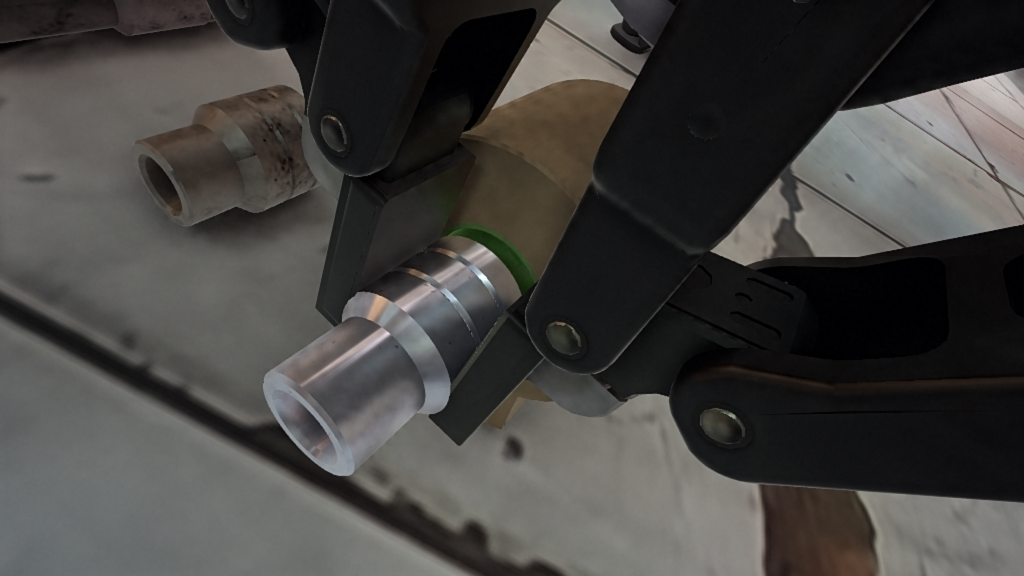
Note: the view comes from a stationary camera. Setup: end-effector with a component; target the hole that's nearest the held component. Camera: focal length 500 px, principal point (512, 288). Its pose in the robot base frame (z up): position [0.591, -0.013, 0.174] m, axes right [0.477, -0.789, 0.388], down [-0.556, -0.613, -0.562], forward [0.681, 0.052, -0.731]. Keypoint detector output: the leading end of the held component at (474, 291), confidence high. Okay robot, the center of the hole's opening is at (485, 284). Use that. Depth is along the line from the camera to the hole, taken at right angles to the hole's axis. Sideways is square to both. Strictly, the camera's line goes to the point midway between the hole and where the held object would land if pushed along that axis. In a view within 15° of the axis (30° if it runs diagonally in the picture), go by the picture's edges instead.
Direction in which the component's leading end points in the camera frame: [0.56, -0.49, 0.67]
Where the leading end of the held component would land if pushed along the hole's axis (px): (490, 277)
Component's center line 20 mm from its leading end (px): (406, 345)

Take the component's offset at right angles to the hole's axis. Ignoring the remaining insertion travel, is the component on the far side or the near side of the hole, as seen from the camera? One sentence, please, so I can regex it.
It is on the near side.

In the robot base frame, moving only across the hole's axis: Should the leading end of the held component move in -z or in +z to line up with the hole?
-z
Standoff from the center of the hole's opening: 6 mm

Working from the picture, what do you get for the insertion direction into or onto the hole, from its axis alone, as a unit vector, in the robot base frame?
[0.99, -0.10, 0.00]

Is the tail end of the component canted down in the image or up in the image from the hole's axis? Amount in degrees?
0°

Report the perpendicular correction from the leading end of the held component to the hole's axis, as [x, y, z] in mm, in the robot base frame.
[0.0, 0.2, -2.8]
